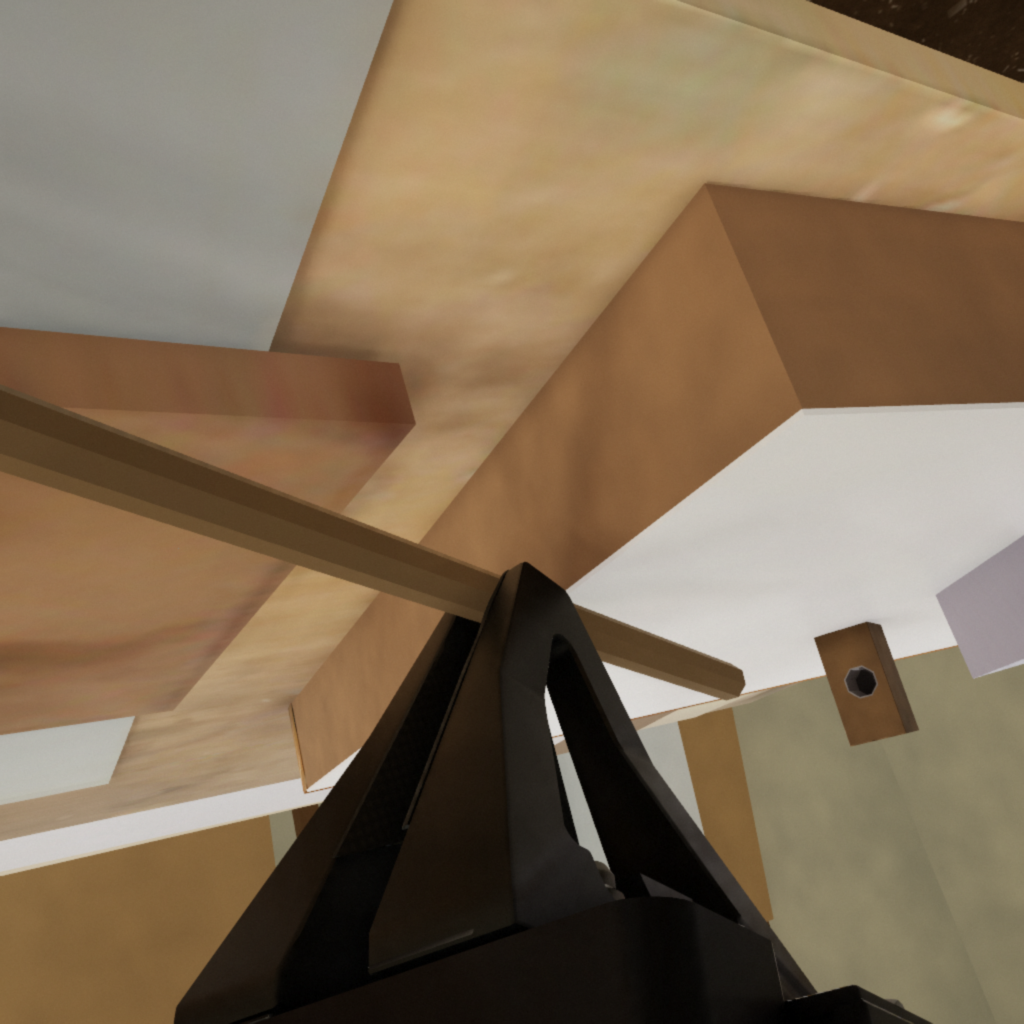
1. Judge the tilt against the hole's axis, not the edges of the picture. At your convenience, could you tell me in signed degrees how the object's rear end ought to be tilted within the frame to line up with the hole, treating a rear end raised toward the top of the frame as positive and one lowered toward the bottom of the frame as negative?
-9°

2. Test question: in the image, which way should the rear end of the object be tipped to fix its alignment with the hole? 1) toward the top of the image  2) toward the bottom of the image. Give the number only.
2

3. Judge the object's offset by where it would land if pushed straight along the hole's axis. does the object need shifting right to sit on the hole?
yes

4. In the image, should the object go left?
No

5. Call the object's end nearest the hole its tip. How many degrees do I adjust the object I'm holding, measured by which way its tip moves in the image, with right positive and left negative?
-6°

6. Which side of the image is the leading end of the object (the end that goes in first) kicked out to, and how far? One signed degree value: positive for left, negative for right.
-6°
